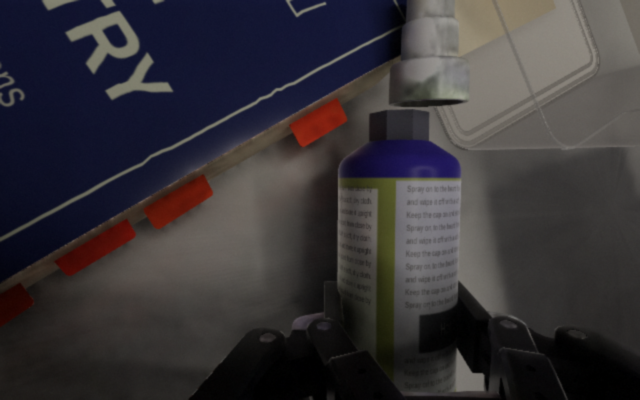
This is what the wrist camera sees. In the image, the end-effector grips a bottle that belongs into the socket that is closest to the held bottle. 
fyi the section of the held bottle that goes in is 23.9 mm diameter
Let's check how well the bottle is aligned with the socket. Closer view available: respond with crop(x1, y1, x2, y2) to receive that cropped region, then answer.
crop(220, 50, 520, 350)
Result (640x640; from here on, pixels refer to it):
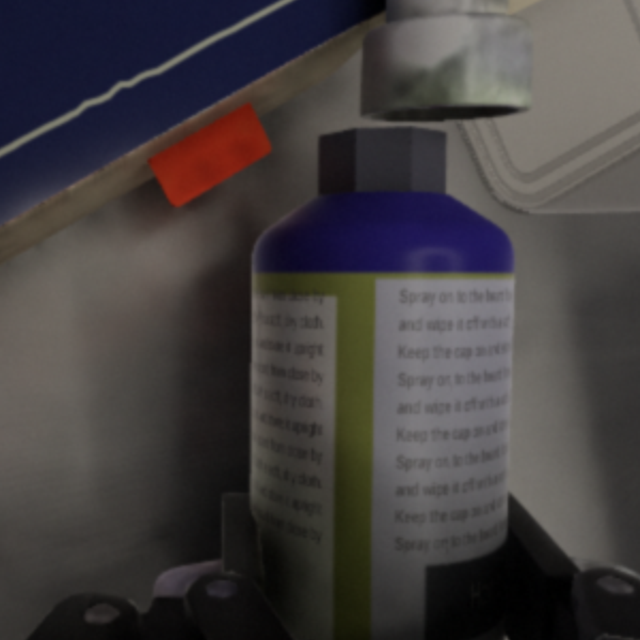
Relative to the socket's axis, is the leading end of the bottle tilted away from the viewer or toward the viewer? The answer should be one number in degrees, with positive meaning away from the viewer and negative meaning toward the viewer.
6
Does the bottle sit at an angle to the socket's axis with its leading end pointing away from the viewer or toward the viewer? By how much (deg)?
6 degrees away
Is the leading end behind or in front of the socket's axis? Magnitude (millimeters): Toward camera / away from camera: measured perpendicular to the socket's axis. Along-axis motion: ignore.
Hard to tell from this view: probably between 5.0 mm in front and 12.0 mm behind. A closer look or another angle would help.
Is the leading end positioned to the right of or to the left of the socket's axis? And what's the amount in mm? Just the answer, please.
11.6 mm left
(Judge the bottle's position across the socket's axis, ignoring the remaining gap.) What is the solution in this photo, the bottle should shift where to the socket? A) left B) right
B
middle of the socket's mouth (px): (442, 113)
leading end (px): (380, 138)
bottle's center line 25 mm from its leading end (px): (378, 265)
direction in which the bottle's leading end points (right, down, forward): [0.00, -1.00, -0.06]
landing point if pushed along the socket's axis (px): (380, 117)
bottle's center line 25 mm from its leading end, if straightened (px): (378, 265)
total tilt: 6 degrees
